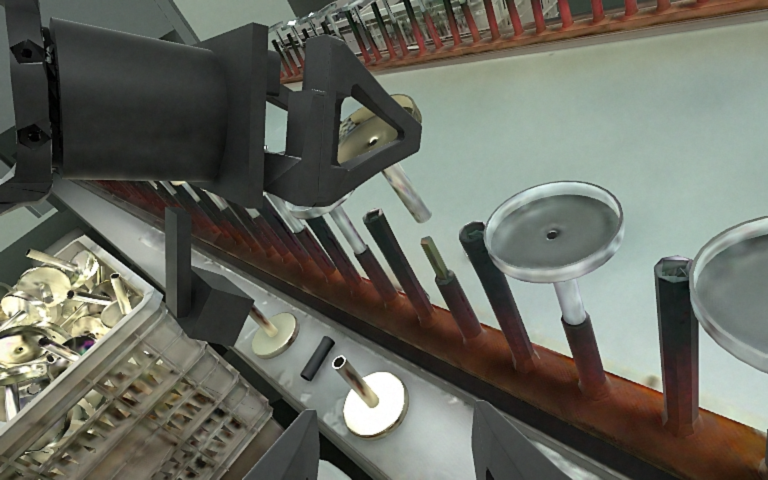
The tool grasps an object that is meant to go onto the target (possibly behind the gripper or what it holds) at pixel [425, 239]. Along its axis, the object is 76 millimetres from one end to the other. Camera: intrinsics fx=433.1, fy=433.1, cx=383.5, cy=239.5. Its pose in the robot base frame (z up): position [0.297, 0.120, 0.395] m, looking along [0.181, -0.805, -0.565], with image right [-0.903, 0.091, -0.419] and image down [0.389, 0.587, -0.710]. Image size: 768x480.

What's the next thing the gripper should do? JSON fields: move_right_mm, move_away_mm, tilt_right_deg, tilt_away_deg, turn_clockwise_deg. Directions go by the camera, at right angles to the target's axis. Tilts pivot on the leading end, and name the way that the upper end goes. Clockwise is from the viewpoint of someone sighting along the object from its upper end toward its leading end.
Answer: {"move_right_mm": -6.1, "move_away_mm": -4.0, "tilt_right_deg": 6, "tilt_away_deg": 4, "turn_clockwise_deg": 0}
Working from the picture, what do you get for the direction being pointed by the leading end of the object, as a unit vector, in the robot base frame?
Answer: [-0.10, -0.08, -0.99]
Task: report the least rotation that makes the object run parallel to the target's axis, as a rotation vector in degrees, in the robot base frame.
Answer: [4, -6, 0]
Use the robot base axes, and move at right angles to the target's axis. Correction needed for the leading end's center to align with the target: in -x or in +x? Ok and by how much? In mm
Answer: +x, 5.7 mm
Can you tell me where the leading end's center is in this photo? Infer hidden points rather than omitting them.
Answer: (423, 216)
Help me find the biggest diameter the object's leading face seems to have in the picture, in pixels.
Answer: 18 px
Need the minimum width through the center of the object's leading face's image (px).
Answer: 11 px
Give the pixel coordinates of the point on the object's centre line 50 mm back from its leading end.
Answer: (387, 163)
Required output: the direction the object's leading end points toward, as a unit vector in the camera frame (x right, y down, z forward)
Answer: [0.50, 0.62, 0.60]
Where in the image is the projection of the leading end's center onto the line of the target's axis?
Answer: (417, 223)
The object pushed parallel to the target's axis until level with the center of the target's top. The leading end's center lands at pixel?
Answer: (431, 232)
